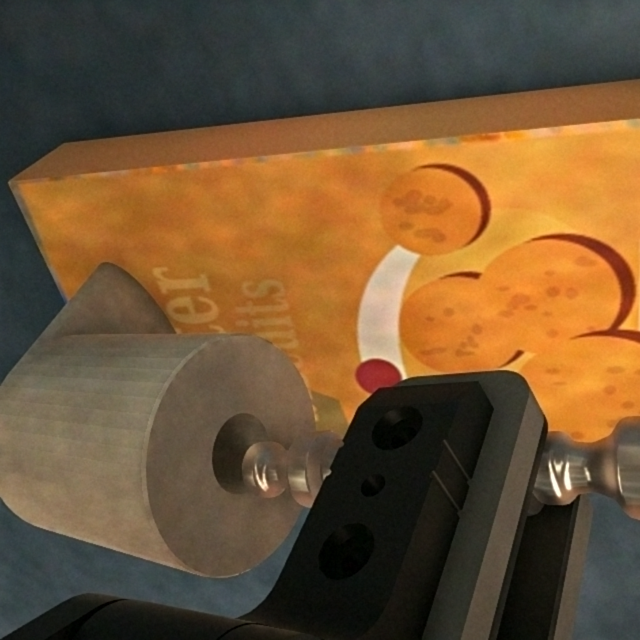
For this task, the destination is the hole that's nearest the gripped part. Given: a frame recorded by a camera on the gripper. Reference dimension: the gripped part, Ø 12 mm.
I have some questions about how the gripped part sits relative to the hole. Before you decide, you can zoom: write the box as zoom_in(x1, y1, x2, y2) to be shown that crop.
zoom_in(150, 380, 350, 580)
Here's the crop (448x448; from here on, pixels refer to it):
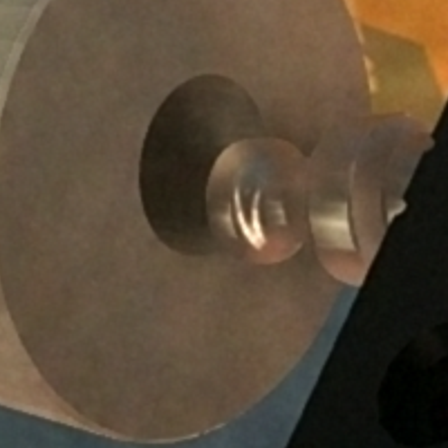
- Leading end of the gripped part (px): [236, 200]
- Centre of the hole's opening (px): [206, 164]
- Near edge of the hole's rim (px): [140, 154]
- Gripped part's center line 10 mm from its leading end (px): [338, 199]
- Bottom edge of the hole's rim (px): [191, 256]
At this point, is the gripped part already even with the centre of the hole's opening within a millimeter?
Yes
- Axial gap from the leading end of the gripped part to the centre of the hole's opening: 0.6 mm
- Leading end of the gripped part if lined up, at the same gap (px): [211, 165]
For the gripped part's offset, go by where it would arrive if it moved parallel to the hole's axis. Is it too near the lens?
No
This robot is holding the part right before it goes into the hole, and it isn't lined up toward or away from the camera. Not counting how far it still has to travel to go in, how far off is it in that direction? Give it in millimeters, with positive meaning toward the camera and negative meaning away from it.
-3.3 mm
